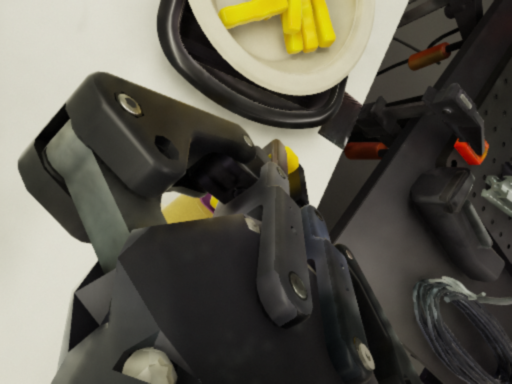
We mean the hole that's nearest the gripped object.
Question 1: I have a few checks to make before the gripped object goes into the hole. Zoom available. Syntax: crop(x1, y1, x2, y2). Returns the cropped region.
crop(160, 160, 260, 260)
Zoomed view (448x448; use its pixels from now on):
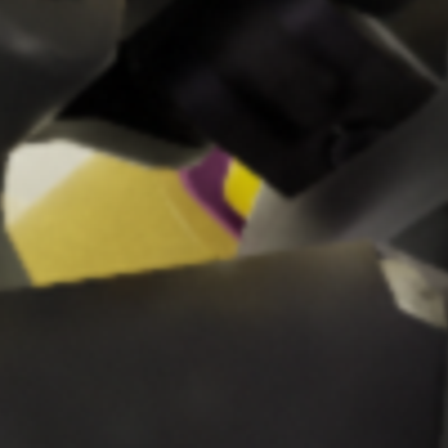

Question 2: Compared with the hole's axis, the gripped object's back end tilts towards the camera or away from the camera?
towards

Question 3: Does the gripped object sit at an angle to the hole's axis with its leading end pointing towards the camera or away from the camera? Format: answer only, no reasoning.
away

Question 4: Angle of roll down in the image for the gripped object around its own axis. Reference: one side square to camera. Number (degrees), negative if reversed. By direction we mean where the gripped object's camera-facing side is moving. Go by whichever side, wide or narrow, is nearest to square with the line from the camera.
28

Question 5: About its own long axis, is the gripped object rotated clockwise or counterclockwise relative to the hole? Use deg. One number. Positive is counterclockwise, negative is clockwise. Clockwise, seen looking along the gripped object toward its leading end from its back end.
4

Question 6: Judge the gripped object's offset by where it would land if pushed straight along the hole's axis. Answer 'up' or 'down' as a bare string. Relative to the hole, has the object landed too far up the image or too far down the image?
down

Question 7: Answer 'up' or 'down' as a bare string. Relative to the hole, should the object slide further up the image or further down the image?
up

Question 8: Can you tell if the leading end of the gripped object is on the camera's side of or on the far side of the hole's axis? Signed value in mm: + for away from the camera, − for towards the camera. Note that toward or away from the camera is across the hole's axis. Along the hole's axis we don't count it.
-5.6

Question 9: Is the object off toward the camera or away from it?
toward

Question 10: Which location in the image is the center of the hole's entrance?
[230, 191]

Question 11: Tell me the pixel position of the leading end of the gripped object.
[254, 196]

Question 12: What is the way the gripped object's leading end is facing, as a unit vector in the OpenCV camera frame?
[-0.75, 0.44, 0.50]

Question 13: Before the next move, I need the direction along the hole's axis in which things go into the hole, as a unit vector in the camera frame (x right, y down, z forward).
[-0.77, 0.56, 0.31]

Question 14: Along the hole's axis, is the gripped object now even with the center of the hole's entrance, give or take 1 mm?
no

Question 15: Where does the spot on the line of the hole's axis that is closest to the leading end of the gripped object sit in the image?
[257, 170]

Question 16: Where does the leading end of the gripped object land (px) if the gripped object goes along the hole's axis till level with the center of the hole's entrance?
[225, 218]

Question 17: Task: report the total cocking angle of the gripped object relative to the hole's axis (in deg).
13 degrees
